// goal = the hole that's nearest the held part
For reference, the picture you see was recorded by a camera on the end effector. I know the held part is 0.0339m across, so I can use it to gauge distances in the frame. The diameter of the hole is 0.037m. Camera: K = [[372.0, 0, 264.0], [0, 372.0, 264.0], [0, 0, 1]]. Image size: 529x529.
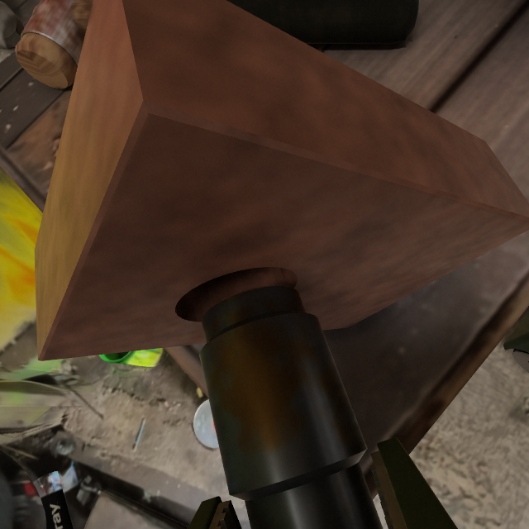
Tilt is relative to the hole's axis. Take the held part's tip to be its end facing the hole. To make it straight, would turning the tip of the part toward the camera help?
Yes
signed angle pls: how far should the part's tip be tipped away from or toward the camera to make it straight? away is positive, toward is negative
-2°
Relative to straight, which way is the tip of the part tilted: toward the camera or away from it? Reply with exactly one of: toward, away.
away
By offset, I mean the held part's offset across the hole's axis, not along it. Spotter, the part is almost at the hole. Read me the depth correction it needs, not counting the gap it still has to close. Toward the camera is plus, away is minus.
-1.7 mm
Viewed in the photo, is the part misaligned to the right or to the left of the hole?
Right
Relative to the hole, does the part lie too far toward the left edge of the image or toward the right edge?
It lies too far toward the right edge.
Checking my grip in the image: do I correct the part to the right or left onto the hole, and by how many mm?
Left, 2.7 mm
